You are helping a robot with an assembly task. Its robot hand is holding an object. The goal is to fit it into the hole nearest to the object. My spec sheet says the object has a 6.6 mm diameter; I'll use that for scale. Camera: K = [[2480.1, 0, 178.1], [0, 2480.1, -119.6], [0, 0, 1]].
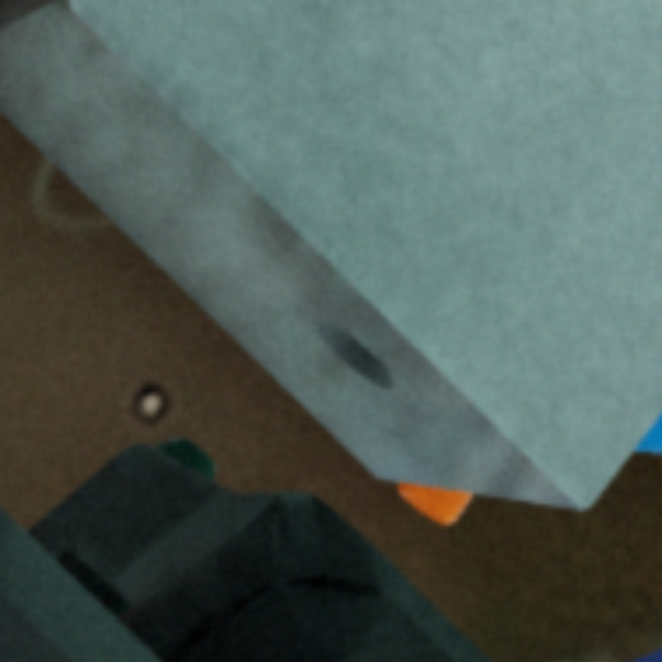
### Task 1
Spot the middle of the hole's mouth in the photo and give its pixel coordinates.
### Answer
[354, 354]
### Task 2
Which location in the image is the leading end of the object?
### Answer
[197, 452]
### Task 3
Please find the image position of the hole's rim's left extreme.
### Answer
[316, 321]
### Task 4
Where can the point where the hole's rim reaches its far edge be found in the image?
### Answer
[346, 363]
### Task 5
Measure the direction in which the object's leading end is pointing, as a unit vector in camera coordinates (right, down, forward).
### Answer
[0.61, -0.69, 0.38]
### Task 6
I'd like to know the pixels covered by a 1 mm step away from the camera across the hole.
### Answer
2.8
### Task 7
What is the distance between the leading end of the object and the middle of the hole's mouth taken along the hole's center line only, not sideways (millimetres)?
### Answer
16 mm
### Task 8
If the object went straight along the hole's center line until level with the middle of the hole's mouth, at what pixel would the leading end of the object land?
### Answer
[318, 307]
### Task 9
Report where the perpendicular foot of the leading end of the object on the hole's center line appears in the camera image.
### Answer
[236, 498]
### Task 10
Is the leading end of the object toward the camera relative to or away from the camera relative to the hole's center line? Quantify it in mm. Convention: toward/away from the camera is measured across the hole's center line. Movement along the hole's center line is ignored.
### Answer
toward, 4 mm
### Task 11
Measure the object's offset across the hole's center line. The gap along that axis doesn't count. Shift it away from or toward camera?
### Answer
Away
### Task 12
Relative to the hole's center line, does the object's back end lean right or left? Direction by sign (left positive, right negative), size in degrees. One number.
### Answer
-2
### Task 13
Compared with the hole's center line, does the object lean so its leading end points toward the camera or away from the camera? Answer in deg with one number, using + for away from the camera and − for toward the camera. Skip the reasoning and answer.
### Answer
3
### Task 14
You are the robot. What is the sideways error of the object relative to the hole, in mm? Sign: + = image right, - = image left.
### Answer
-5 mm
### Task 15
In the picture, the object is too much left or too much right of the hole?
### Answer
Too much left
